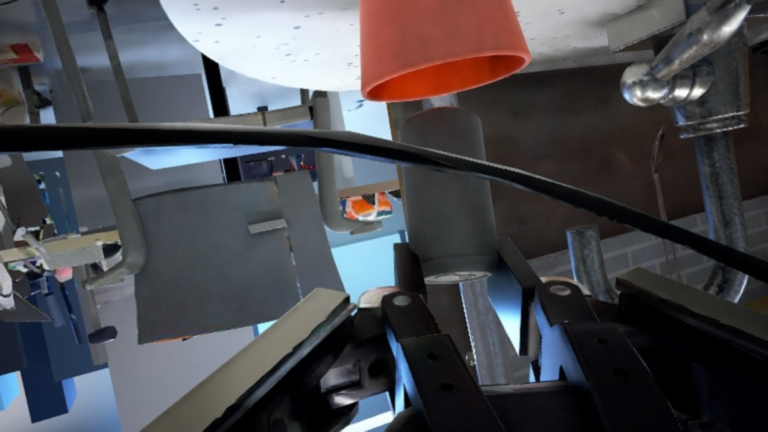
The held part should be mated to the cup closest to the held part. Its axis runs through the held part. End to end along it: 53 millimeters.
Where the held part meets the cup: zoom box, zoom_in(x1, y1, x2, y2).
zoom_in(290, 0, 630, 340)
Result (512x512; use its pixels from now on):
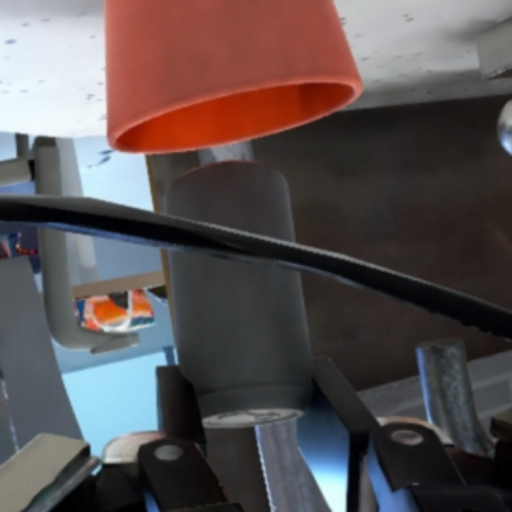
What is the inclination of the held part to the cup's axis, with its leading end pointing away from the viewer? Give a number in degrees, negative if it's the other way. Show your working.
If it were straight, the held part would be seen about 84° from end-on
It's seen about 64° from end-on
Its tail end leans 84 - 64 = 20° toward the viewer, so its leading end points away from the viewer
So: +20
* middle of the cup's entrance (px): (233, 121)
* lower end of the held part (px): (224, 185)
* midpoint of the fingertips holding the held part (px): (241, 393)
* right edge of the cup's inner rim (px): (354, 95)
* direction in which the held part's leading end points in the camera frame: [-0.07, -0.96, 0.28]
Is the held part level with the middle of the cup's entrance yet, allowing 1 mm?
no
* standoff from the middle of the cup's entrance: 13.6 mm
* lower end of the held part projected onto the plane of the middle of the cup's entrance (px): (213, 125)
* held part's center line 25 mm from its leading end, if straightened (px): (243, 294)
